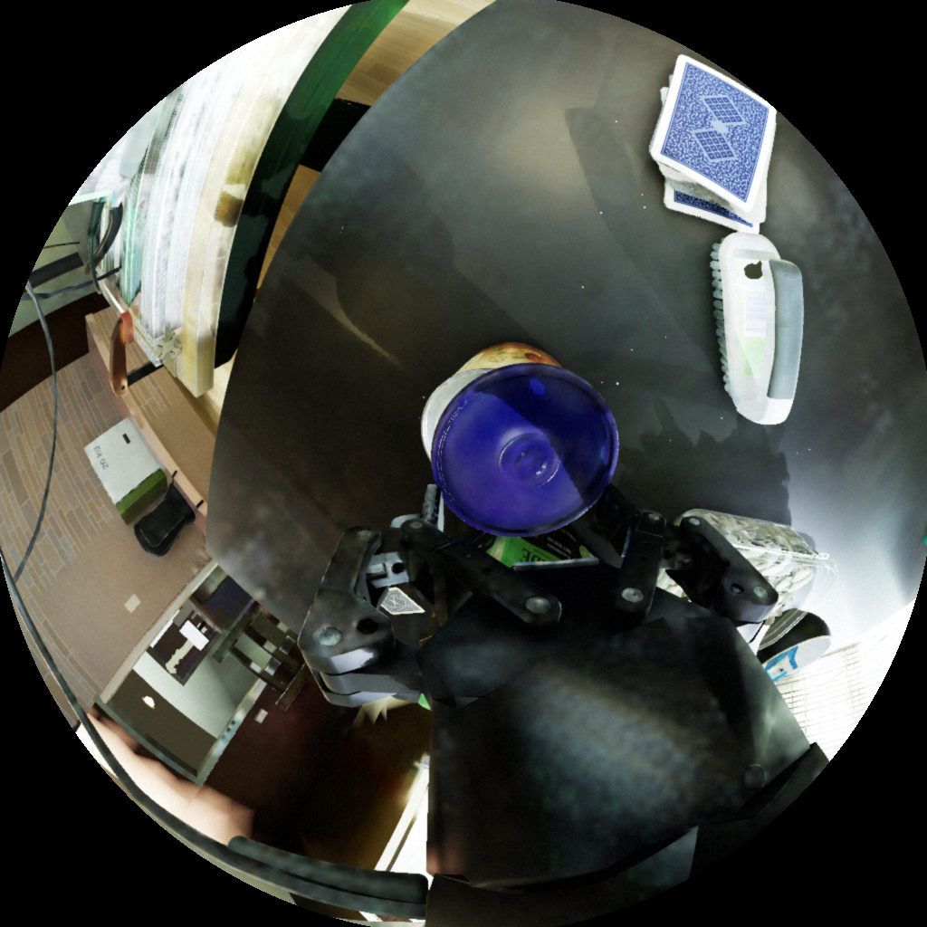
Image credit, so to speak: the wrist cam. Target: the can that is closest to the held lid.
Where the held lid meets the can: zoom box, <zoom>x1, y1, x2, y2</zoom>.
<zoom>340, 290, 810, 760</zoom>
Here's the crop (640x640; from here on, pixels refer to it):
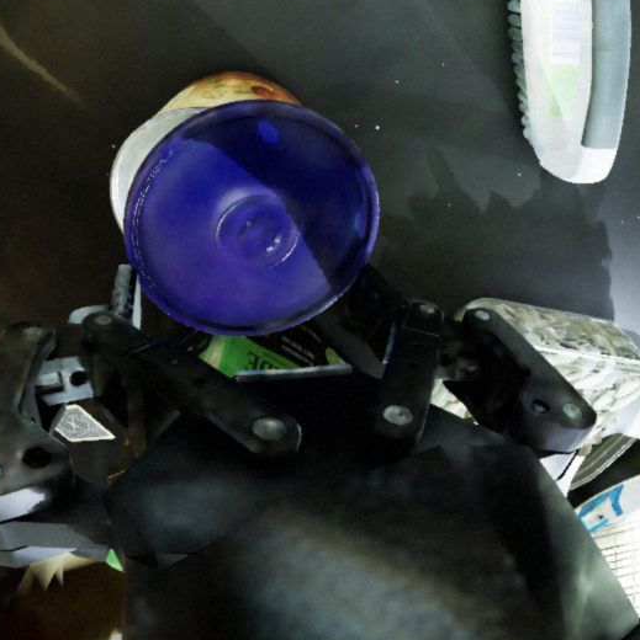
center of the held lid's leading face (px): (254, 227)
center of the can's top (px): (207, 211)
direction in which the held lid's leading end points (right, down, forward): [-0.01, -0.48, 0.88]
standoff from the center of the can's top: 19.4 mm
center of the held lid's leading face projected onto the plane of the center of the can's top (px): (262, 200)
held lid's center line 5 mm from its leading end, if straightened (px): (251, 235)
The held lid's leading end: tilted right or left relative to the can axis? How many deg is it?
17° left
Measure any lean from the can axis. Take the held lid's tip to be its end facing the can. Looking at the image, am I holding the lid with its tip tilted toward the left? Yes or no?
Yes
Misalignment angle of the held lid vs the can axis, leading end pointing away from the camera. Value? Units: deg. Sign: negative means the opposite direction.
12
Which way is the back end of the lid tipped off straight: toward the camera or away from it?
The back end is tipped toward the camera.
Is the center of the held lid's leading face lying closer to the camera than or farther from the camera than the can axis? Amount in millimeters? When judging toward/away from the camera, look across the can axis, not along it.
14.4 mm closer
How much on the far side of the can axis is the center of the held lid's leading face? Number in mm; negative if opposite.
-14.4
